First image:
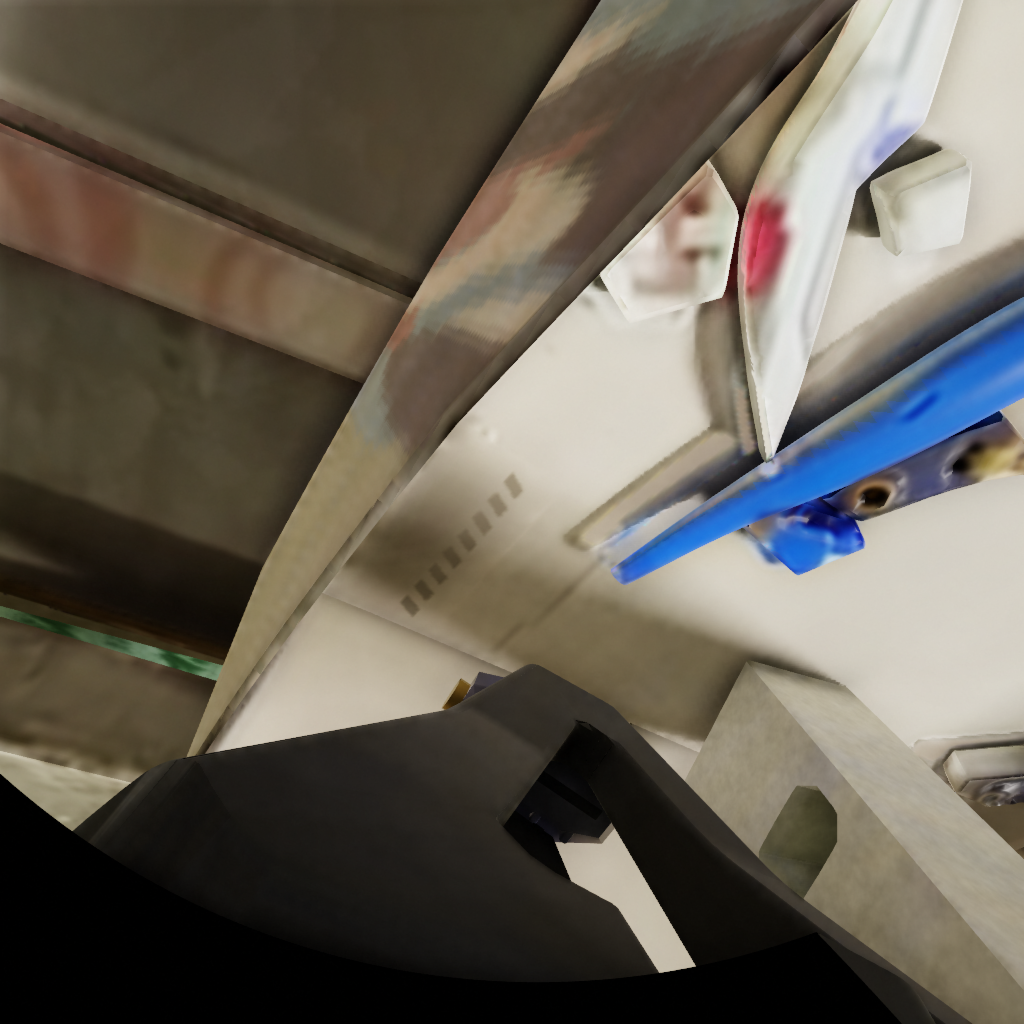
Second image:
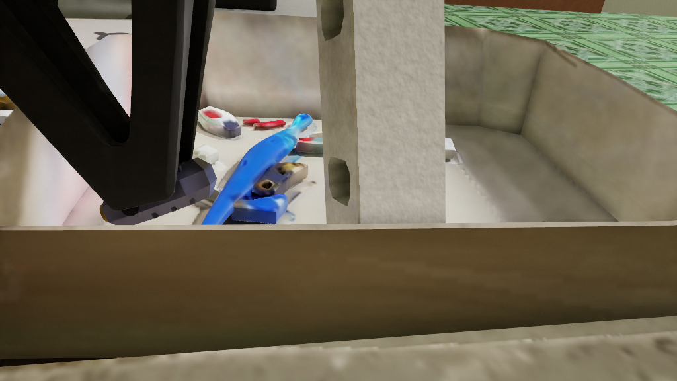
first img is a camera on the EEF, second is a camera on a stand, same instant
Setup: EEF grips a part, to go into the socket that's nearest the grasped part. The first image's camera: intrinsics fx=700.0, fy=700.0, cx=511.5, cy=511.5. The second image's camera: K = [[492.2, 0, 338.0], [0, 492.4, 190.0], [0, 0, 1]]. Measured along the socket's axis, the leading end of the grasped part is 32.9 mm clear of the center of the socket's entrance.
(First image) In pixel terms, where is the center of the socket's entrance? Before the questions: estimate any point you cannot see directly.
[795, 846]

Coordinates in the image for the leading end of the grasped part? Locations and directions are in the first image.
[622, 809]

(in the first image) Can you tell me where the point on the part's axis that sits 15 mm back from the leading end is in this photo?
[532, 748]

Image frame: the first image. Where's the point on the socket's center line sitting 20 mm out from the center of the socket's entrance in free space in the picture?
[683, 823]

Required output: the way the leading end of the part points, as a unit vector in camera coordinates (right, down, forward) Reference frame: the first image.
[0.83, 0.56, -0.01]

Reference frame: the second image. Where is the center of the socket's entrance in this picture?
[338, 180]

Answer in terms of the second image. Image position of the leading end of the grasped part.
[210, 174]

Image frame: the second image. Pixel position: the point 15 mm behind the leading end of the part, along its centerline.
[155, 194]

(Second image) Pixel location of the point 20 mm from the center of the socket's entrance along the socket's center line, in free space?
[264, 186]

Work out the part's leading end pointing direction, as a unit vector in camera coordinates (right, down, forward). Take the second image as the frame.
[0.94, -0.35, 0.01]

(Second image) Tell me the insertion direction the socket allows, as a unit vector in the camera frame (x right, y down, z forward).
[0.95, -0.09, 0.28]

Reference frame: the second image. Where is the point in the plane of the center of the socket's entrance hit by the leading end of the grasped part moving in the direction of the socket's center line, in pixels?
[334, 164]

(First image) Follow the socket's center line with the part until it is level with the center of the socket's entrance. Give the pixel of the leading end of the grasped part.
[818, 850]

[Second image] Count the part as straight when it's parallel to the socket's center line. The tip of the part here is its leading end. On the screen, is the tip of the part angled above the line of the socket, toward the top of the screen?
Yes

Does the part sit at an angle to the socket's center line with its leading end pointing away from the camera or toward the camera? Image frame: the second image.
Toward

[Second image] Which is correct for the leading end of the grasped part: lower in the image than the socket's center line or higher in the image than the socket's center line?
Higher

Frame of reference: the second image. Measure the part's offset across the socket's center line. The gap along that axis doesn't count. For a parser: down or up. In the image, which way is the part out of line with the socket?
up

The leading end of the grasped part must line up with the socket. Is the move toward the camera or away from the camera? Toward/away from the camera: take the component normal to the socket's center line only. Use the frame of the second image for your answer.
Toward

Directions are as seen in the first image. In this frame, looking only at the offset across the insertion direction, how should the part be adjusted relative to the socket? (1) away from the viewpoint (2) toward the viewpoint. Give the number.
1

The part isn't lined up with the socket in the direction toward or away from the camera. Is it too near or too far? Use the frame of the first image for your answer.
Too near
